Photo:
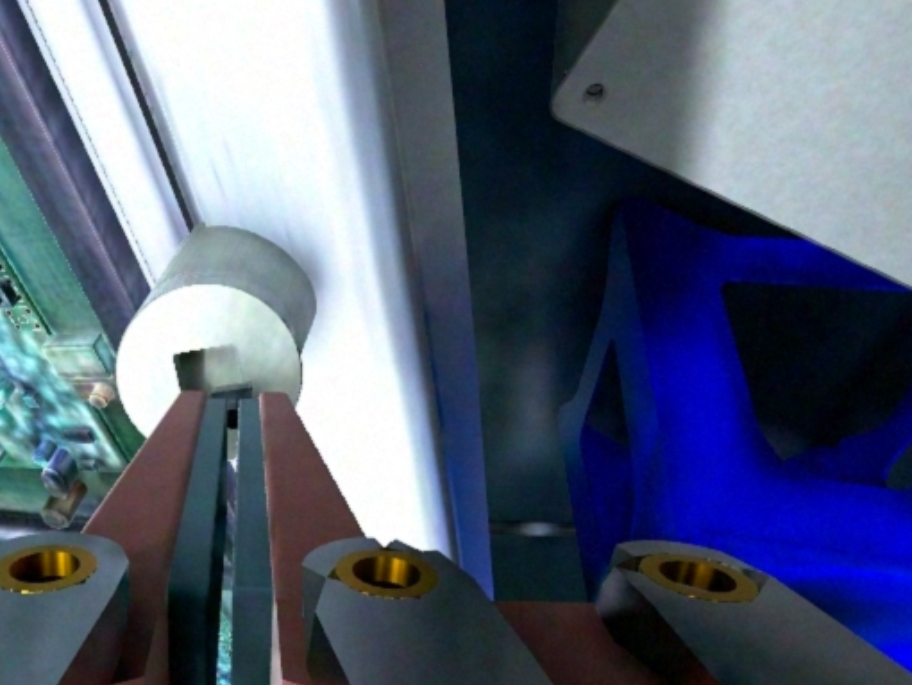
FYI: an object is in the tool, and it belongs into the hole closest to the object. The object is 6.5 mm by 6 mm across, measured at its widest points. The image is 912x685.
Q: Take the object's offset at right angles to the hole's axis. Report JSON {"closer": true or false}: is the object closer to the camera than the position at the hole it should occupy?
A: {"closer": false}
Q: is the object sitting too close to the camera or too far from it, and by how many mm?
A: too far from the camera, 2.8 mm
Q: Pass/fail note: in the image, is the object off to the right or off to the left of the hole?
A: Off to the right
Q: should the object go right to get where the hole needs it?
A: no
